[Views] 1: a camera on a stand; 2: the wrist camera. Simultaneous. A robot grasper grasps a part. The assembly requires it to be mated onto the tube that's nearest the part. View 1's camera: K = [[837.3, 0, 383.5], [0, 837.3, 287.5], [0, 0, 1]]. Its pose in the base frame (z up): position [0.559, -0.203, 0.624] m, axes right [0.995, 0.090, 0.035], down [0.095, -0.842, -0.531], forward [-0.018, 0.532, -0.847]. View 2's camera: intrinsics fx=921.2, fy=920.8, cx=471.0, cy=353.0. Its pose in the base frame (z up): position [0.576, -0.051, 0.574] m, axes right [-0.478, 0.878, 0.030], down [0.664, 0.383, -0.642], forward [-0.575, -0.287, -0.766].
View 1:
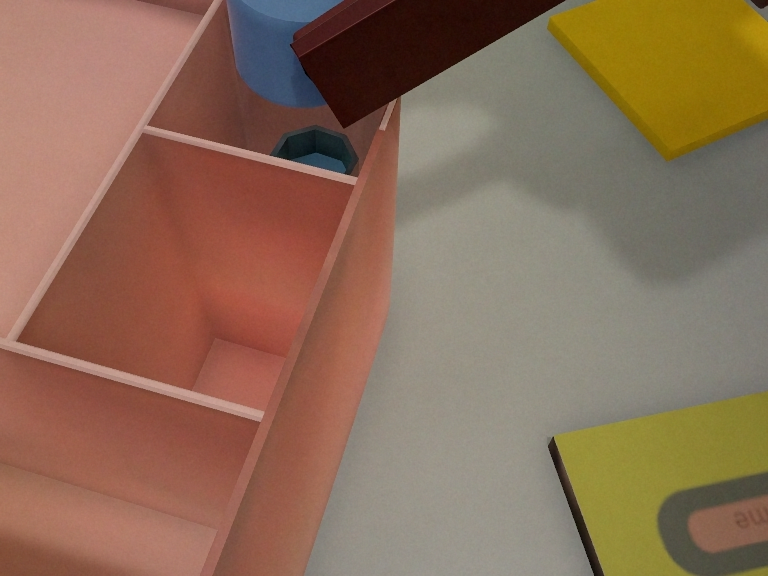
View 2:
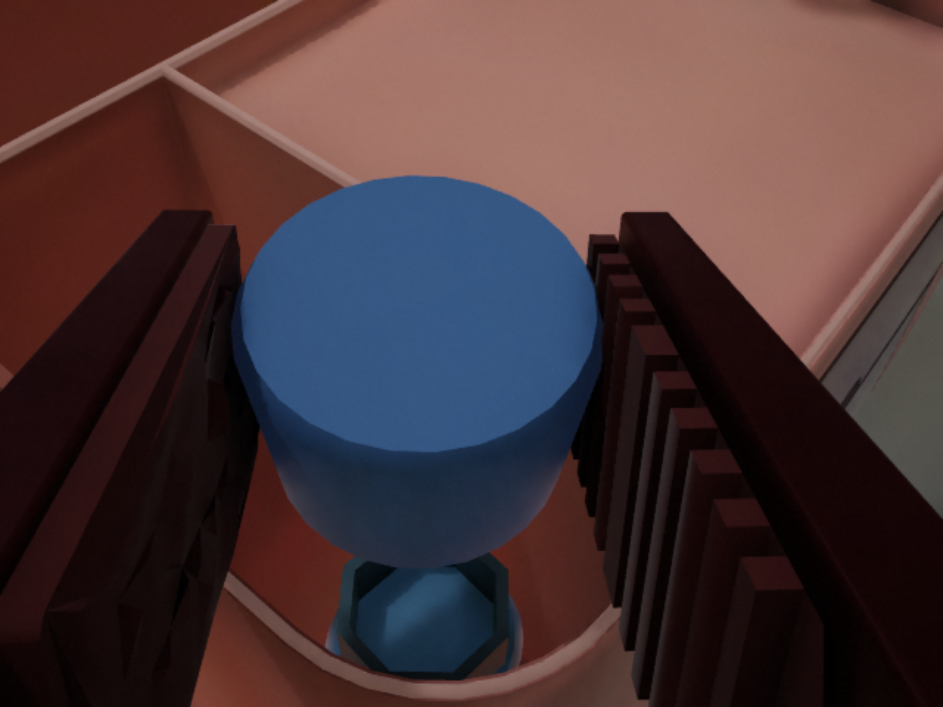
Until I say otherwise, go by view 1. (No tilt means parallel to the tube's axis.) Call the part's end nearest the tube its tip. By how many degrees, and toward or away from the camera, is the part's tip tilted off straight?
2.2 degrees, toward the camera.
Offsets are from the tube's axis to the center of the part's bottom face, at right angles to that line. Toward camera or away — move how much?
0.8 mm away from the camera.
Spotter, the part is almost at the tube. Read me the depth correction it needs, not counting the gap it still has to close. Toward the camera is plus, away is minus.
-0.8 mm
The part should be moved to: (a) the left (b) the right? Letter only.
b
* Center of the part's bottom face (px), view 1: (300, 66)
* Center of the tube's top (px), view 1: (313, 157)
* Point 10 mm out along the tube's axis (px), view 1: (312, 127)
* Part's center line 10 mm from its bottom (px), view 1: (301, 25)
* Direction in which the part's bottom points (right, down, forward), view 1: [-0.09, 0.56, 0.82]
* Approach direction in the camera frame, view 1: [-0.04, 0.53, 0.85]
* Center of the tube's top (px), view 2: (424, 599)
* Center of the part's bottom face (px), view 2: (420, 443)
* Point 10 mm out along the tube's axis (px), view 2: (423, 558)
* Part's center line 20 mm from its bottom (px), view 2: (420, 306)
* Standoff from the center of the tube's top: 28.8 mm
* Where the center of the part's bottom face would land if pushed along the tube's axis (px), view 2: (423, 584)
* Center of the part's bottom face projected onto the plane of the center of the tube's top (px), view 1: (306, 160)
